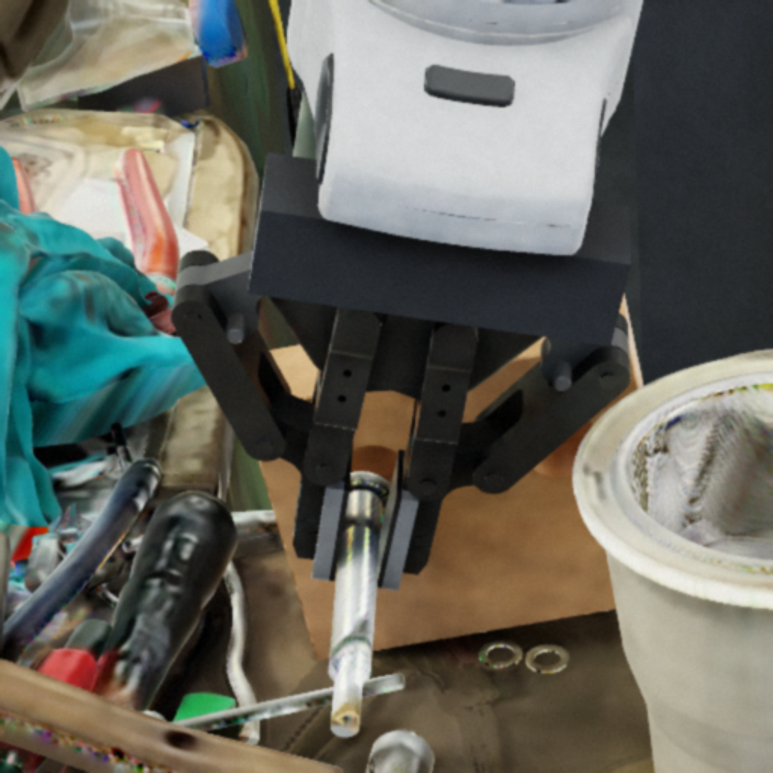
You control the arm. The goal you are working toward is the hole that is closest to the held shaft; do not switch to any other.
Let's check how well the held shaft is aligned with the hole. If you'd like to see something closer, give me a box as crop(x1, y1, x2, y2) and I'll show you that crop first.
crop(180, 330, 500, 650)
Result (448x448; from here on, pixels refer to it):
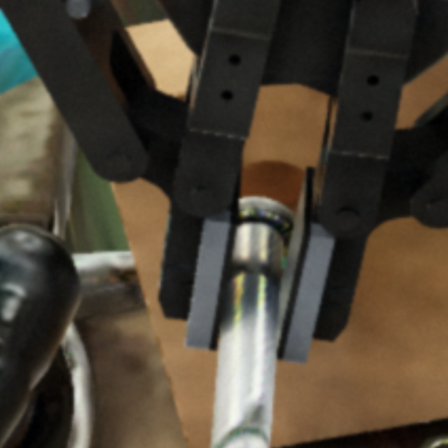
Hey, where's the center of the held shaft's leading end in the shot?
(256, 228)
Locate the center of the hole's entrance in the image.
(270, 206)
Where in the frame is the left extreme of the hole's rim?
(215, 204)
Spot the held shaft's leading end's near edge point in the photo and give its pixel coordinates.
(257, 194)
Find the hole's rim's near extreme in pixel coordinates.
(272, 160)
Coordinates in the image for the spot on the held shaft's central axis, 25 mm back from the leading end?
(250, 307)
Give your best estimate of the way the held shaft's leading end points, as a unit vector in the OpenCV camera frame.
[0.04, -0.64, 0.77]
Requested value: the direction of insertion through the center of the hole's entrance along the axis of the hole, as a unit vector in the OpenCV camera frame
[0.01, -0.53, 0.85]
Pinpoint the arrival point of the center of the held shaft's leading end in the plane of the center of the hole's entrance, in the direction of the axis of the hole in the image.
(257, 202)
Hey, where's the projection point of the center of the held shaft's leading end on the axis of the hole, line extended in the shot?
(270, 232)
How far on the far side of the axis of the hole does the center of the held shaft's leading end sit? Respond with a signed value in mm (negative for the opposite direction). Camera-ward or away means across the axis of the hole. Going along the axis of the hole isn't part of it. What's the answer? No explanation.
-1
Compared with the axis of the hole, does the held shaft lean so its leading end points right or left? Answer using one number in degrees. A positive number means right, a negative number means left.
2
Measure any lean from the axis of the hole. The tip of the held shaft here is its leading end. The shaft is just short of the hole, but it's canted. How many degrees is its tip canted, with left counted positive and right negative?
-2°
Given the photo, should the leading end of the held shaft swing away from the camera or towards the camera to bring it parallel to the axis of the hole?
away
